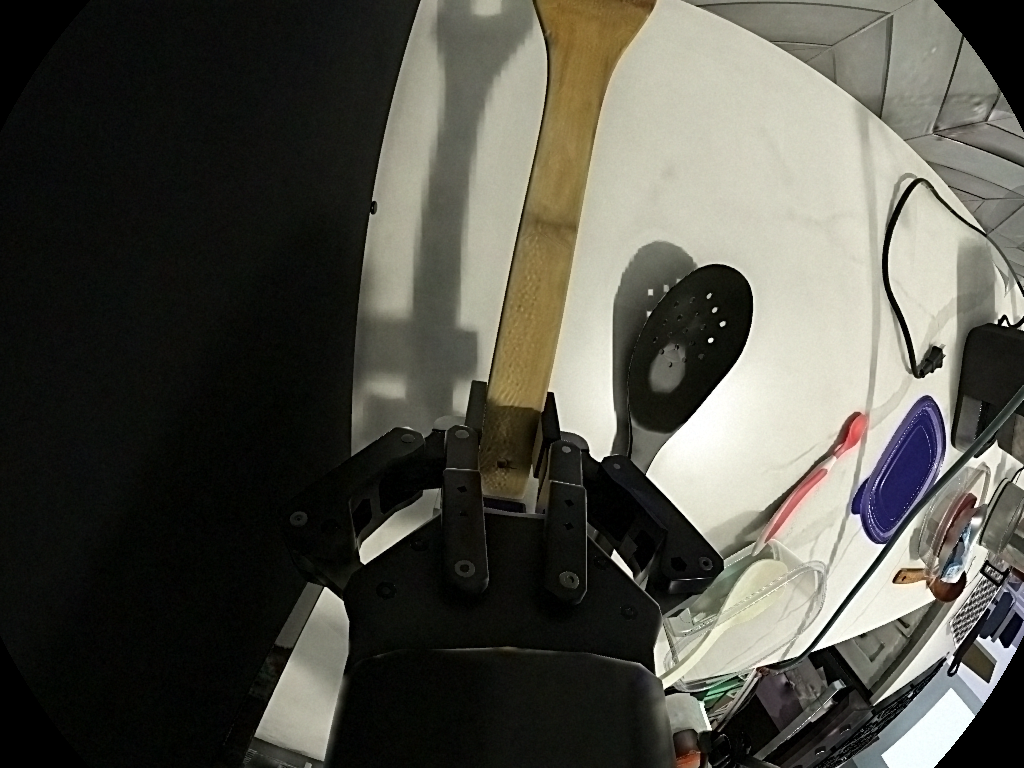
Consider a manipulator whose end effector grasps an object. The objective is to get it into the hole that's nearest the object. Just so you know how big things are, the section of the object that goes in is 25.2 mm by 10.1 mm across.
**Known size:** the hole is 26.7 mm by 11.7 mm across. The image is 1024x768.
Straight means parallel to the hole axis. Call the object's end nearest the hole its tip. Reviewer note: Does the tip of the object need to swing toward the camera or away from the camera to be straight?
The tip needs to swing 4° toward the camera.
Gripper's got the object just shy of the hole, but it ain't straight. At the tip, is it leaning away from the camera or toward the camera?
Away
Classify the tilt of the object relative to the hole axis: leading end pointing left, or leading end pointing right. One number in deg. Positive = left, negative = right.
0
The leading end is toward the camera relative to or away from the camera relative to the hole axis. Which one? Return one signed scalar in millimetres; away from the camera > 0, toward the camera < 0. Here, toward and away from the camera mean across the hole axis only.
9
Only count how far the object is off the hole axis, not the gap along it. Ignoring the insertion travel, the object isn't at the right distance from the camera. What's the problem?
It's too far from the camera.
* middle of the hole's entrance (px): (494, 505)
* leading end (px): (496, 491)
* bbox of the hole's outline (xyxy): [464, 494, 524, 517]
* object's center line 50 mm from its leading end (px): (516, 393)
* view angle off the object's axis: 56 degrees
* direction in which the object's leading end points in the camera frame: [-0.18, 0.93, 0.31]
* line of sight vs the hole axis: 58 degrees
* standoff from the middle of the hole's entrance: 3 mm
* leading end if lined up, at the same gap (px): (495, 501)
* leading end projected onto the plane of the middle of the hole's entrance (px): (495, 496)
